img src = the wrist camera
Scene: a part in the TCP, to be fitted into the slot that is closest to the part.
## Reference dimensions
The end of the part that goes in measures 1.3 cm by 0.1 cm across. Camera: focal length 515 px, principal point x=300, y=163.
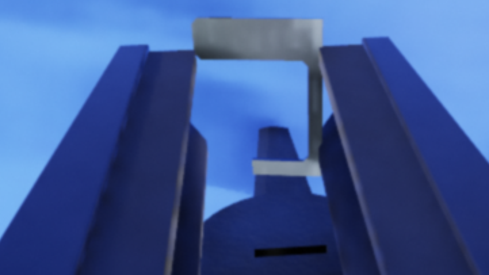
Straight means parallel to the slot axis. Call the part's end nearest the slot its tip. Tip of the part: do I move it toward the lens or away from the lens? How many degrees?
Away from the lens, 4°

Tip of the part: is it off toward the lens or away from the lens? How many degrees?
Toward the lens, 4°

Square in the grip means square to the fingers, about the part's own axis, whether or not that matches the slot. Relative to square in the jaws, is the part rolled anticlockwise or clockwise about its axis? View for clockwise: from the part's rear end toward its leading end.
clockwise

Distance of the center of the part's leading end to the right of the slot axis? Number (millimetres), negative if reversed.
-0.8

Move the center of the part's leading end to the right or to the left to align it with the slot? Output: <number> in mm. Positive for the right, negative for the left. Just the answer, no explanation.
0.8

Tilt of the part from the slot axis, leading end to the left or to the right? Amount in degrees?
right, 1°

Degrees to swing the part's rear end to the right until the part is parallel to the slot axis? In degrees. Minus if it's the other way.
1

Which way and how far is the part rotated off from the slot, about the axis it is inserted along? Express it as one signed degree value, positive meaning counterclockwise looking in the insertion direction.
-11°

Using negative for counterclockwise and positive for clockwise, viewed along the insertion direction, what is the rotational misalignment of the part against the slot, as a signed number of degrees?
+11°

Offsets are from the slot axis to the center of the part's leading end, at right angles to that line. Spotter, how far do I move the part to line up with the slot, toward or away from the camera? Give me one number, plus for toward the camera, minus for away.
+4.8 mm

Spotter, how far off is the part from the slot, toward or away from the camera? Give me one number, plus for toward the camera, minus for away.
-4.8 mm
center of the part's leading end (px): x=287, y=174
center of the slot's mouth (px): x=291, y=251
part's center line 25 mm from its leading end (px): x=284, y=42
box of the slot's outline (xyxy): [254, 244, 328, 257]
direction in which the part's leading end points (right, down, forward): [0.01, 0.89, 0.45]
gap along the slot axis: 14.8 mm
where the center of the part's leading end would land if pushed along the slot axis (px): x=287, y=235
